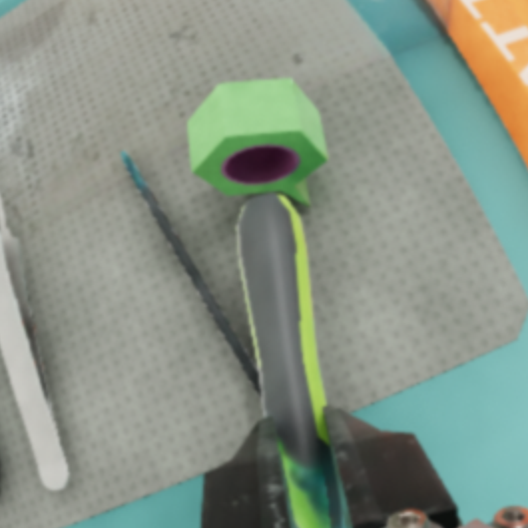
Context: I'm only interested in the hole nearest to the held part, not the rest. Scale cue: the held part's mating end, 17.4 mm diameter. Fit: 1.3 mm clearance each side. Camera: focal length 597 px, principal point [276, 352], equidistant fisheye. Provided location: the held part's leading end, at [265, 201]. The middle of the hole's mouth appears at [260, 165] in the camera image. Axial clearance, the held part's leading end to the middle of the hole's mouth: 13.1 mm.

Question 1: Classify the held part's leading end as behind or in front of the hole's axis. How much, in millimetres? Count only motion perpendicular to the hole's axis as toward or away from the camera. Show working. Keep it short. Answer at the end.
Leading end at [265, 201], hole at [260, 165]
Gap along the axis ≈ 13.1 mm
Pushed straight in, it lands at [259, 159]
Its miss has a component of 6.3 px toward the viewer
Scale that way ≈ 1.79 px/mm
Offset = 6.3 / 1.79 = 3.5 mm
Final answer: 3.5 mm in front
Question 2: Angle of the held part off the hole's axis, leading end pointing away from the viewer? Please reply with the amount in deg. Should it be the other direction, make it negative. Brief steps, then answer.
If it were straight, the held part would be seen about 63° from end-on
It's seen about 64° from end-on
Its tail end leans 64 - 63 = 1° away from the viewer, so its leading end points toward the viewer
Final answer: -1
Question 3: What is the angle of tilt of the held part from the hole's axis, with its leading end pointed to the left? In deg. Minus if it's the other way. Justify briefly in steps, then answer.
Leading end at [265, 201]
50 mm back along its center line: [292, 386]
If it were straight, that would be at [291, 386]
The difference has a component of 1.7 px to the right
At about 4.11 px/mm, that's 1.7 / 4.11 = 0.4 mm
Its tail end leans asin(0.4 / 50) = 0° that way
Final answer: 0
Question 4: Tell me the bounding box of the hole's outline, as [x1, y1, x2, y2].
[225, 146, 296, 182]
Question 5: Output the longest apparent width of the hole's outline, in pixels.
72
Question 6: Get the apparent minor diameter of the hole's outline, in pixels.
35
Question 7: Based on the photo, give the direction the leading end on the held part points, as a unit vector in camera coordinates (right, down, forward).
[-0.14, -0.97, 0.20]
